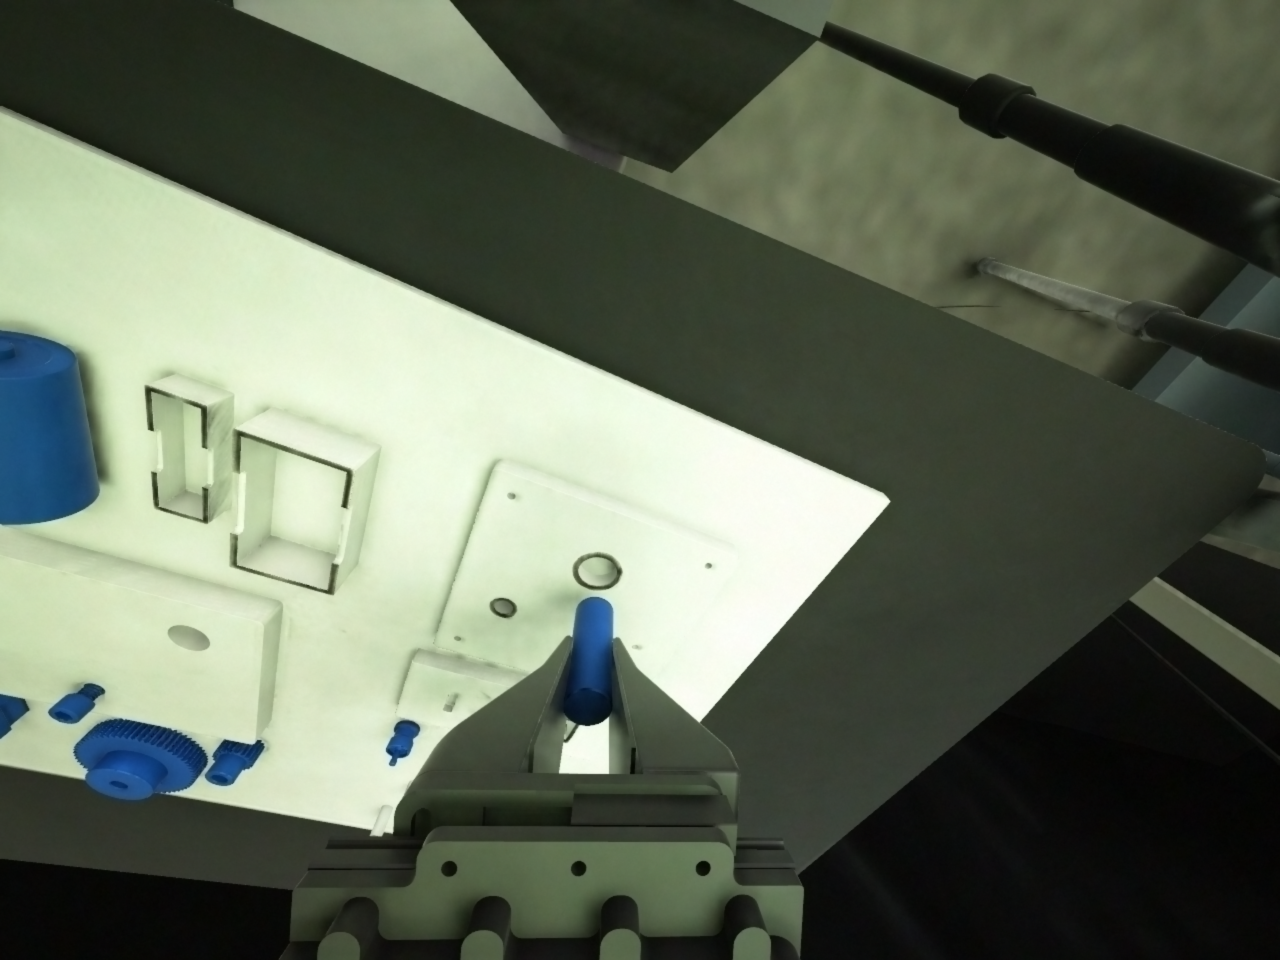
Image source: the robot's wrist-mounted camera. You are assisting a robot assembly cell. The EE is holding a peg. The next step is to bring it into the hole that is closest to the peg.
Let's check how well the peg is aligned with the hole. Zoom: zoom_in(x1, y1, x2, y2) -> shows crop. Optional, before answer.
zoom_in(470, 490, 700, 720)
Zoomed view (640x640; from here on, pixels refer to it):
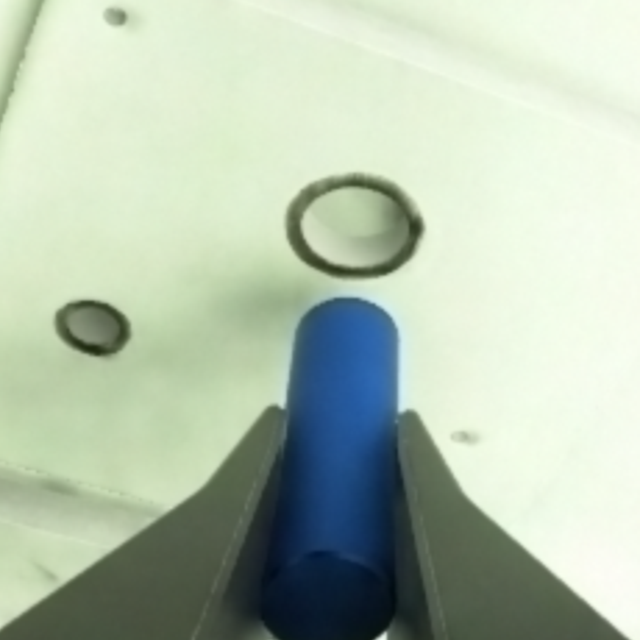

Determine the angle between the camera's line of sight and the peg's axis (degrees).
36.3 degrees

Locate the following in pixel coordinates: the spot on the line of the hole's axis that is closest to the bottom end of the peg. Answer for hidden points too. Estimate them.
(347, 316)

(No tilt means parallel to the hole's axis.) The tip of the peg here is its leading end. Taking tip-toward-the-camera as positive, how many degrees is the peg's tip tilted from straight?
-10.1 degrees

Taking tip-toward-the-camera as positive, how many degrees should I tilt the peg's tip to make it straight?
10.1 degrees

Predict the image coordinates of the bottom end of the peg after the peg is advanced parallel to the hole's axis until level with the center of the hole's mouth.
(354, 252)

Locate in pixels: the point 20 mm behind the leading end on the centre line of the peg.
(340, 431)

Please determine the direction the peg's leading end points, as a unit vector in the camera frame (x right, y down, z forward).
[-0.05, -0.35, 0.94]

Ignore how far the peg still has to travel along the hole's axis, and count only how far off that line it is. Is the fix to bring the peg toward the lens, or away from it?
Toward the lens, 4.8 mm.

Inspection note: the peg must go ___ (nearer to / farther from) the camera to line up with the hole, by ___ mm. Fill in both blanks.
Nearer to, 4.8 mm

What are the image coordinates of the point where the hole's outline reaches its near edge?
(358, 187)

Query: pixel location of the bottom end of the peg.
(347, 339)

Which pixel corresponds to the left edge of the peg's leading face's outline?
(294, 336)

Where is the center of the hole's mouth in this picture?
(355, 229)
